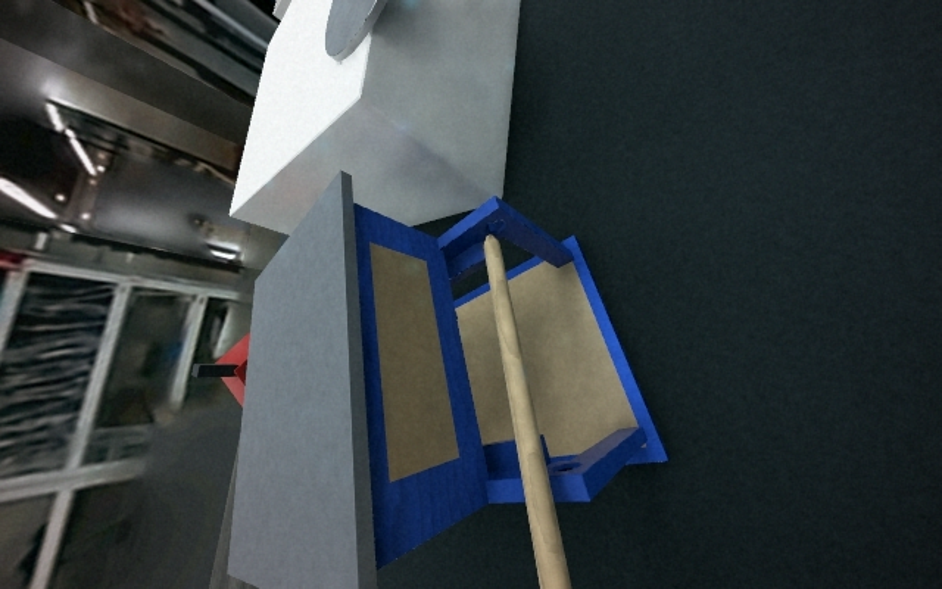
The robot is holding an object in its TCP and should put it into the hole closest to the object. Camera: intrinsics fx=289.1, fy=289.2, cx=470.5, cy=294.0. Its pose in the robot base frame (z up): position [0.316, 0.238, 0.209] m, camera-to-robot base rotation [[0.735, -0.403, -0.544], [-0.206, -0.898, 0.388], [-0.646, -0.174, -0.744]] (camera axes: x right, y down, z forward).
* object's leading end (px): (489, 236)
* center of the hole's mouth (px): (495, 227)
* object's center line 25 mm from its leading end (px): (496, 273)
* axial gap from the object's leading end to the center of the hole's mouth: 0.0032 m
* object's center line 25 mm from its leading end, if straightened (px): (501, 277)
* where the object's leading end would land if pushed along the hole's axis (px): (488, 231)
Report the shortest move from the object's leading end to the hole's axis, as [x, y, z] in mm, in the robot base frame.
[4.7, 0.0, 0.3]
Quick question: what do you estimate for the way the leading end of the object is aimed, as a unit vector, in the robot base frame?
[-0.04, 0.98, -0.20]
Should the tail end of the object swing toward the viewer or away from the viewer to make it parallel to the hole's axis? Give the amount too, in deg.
12.0° away
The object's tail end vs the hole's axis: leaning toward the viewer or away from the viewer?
toward
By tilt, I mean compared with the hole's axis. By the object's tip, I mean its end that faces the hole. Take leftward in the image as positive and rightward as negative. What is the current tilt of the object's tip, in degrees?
-3.8°
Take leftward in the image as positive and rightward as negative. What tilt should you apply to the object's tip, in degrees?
3.8°
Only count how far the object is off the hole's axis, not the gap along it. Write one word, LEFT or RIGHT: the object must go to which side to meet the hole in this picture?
RIGHT
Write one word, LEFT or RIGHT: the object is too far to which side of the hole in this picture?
LEFT
